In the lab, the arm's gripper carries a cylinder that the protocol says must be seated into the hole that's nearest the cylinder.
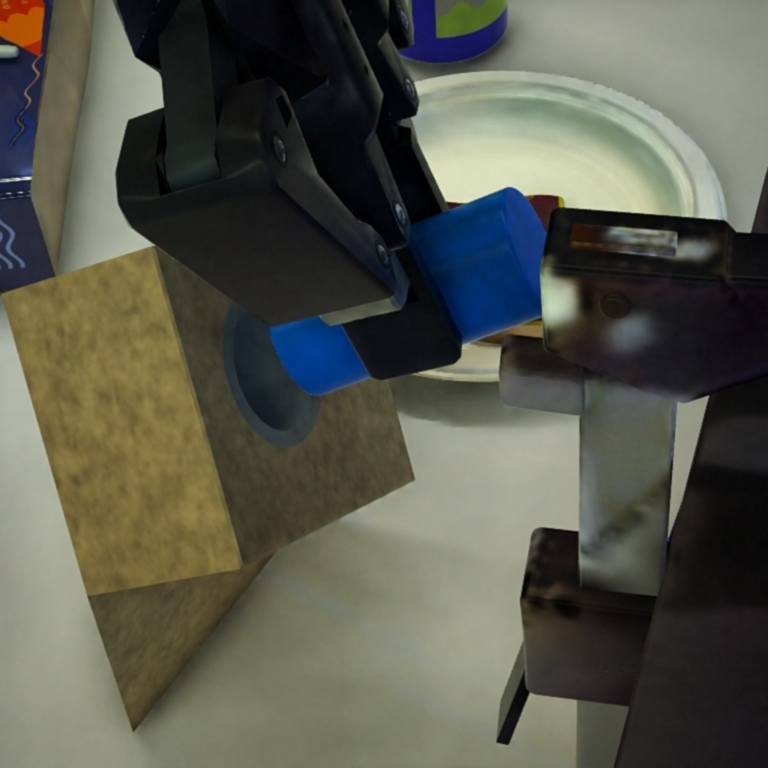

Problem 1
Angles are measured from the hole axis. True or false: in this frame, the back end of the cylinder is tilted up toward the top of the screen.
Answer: True

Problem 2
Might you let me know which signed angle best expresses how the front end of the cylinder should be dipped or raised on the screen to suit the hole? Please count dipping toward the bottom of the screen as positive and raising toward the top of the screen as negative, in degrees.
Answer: -5°

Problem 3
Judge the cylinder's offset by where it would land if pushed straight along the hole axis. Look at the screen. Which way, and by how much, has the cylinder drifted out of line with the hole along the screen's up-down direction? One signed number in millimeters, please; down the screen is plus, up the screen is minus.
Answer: -5.0 mm

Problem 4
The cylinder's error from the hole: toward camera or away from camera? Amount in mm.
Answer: Toward camera, 2.7 mm.

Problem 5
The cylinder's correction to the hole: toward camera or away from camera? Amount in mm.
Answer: Away from camera, 2.7 mm.

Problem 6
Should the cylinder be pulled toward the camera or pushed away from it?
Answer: pushed

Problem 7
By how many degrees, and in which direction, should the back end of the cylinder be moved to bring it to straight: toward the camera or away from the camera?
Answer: 7°, toward the camera

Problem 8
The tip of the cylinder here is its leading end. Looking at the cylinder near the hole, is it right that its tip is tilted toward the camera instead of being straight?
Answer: Yes
